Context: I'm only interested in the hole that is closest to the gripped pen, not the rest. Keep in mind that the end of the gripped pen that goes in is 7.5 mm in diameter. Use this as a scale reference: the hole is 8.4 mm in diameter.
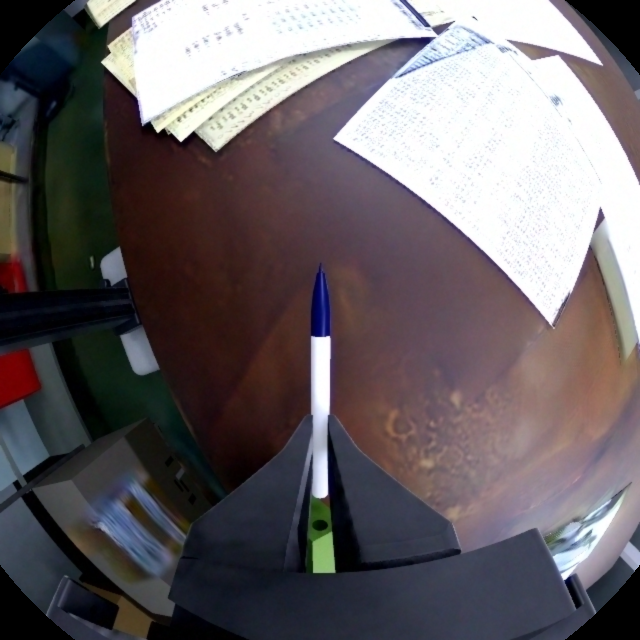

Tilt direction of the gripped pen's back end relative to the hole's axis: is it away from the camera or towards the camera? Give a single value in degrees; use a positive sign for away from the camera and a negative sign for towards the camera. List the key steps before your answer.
If it were straight, the gripped pen would be seen about 48° from end-on
It's seen about 47° from end-on
Its back end leans 48 - 47 = 1° towards the camera, so its leading end points away from the camera
=> -1

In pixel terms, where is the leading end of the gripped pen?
(320,493)

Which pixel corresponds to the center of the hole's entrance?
(319,525)

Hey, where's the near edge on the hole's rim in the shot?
(319,530)

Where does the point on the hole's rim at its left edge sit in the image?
(311,525)

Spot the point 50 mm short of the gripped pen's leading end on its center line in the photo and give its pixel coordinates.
(320,404)

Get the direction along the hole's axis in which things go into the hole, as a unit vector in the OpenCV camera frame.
[-0.01, 0.99, 0.12]

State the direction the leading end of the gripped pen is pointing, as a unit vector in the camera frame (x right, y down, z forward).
[0.00, 0.99, 0.13]

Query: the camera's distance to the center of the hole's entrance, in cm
16.1 cm

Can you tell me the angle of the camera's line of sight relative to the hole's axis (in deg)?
41 degrees

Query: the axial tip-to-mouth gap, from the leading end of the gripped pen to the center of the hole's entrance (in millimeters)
23.5 mm

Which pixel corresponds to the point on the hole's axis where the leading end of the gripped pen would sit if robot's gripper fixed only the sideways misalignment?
(320,495)

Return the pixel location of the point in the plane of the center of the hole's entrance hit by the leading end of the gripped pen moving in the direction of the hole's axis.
(319,523)

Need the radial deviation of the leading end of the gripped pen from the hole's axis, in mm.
1.6 mm
